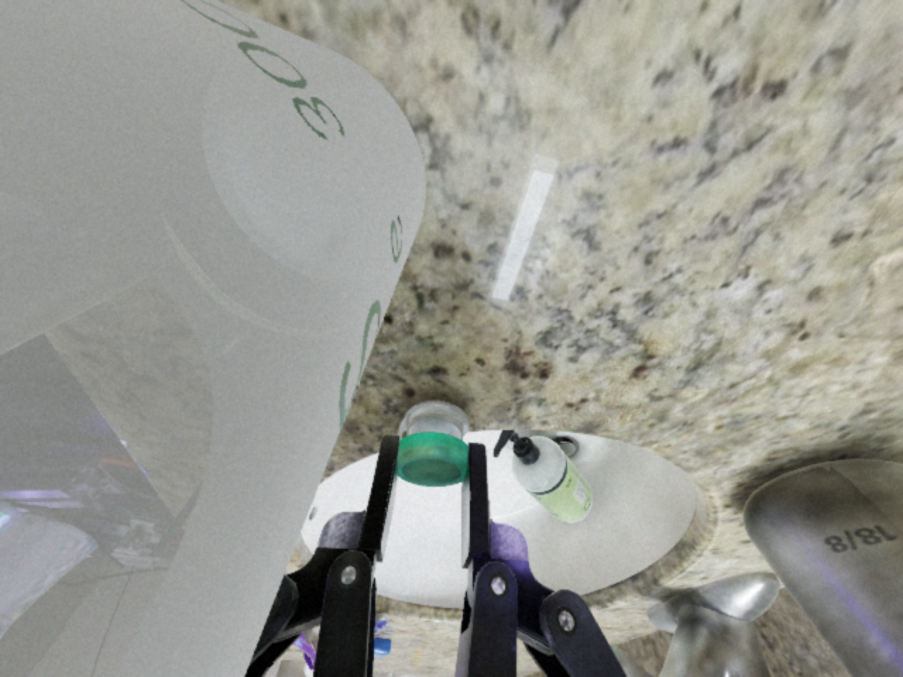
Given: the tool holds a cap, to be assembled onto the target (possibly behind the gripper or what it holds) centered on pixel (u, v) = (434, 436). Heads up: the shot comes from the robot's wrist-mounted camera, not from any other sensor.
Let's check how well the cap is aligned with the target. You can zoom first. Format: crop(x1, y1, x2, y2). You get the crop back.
crop(340, 350, 490, 500)
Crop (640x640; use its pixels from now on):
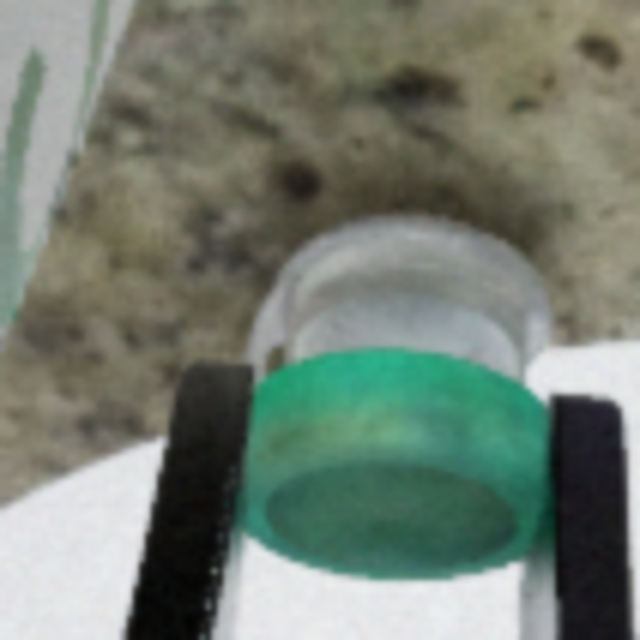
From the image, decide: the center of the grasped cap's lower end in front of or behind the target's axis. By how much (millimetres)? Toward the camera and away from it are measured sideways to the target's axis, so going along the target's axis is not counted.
7.3 mm in front
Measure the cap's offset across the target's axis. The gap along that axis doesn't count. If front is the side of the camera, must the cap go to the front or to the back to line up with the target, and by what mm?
To the back, 7.3 mm.
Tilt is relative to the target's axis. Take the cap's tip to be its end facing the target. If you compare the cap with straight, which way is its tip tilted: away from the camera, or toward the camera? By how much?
Toward the camera, 7 degrees
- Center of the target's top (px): (405, 366)
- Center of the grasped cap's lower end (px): (398, 427)
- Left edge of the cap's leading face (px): (240, 416)
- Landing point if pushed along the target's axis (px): (408, 324)
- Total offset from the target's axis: 7.3 mm
